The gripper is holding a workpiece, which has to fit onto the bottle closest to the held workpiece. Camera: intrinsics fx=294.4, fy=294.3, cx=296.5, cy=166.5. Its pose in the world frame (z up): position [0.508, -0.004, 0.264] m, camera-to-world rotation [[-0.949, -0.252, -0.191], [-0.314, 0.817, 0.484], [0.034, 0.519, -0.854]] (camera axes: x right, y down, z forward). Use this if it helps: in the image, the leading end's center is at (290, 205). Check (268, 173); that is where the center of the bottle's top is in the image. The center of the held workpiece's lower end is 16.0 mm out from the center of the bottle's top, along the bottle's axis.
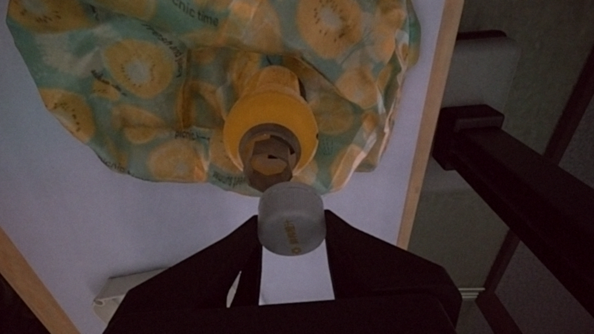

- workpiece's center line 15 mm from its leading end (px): (292, 229)
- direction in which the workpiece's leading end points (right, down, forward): [-0.06, -0.62, 0.78]
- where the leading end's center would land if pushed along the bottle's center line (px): (290, 186)
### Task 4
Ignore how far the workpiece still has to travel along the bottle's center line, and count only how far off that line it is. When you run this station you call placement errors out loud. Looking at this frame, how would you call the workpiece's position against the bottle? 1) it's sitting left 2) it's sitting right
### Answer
2
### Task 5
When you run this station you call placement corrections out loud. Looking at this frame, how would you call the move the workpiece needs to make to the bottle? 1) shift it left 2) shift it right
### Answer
1
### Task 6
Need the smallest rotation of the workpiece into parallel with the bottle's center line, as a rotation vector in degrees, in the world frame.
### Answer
[6, 3, 0]
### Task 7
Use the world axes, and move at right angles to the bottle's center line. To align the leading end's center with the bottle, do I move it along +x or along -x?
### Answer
+x
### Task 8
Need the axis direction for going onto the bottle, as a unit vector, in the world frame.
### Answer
[0.00, 0.00, -1.00]
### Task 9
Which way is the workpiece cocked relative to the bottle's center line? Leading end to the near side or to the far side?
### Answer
near side
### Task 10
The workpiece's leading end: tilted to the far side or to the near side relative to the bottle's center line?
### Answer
near side
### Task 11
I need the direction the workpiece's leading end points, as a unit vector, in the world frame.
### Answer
[0.06, -0.11, -0.99]
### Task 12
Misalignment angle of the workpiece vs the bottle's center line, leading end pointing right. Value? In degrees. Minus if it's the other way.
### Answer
-2
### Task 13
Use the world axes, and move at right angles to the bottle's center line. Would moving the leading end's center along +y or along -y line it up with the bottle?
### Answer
-y
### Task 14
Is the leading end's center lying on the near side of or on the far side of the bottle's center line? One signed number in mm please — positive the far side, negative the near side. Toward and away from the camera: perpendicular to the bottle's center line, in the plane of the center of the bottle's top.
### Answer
7.4
